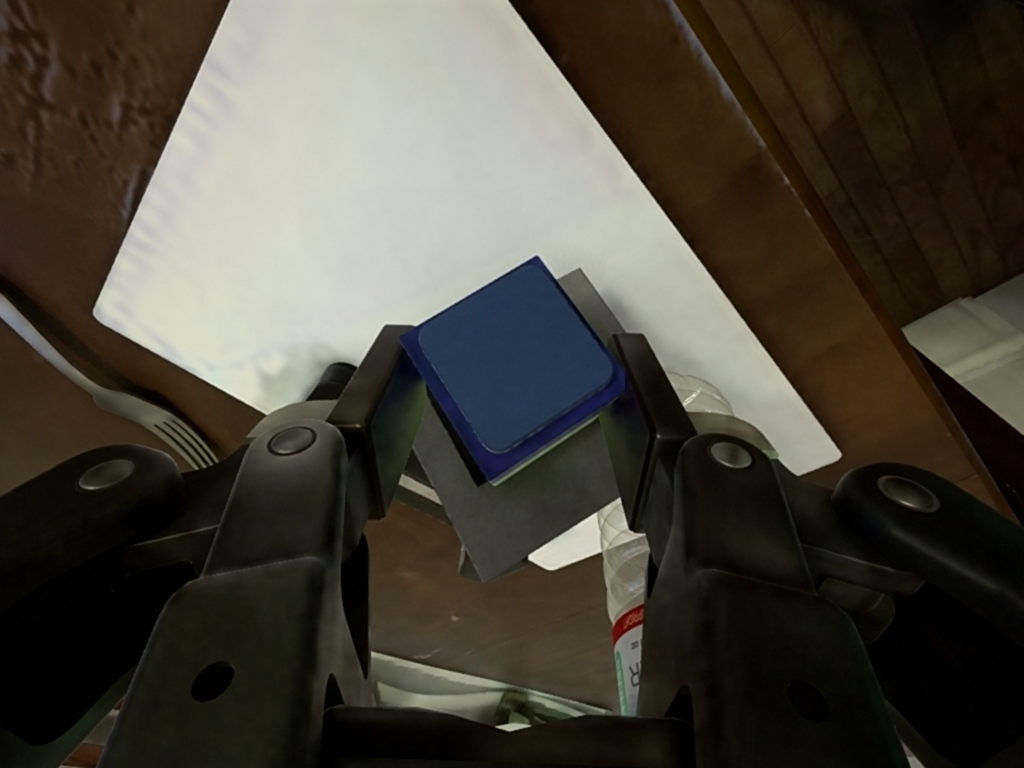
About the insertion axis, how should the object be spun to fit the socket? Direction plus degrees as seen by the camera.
CW 3°
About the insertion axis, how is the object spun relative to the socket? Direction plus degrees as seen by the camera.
CCW 3°
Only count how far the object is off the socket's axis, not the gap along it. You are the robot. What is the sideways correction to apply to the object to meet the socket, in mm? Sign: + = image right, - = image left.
-3 mm
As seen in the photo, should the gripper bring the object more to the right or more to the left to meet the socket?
It should bring it more to the left.
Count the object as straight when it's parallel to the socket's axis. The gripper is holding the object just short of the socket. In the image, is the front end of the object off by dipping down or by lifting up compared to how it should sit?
up
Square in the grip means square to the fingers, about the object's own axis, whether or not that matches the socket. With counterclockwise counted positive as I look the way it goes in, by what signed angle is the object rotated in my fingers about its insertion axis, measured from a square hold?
35°
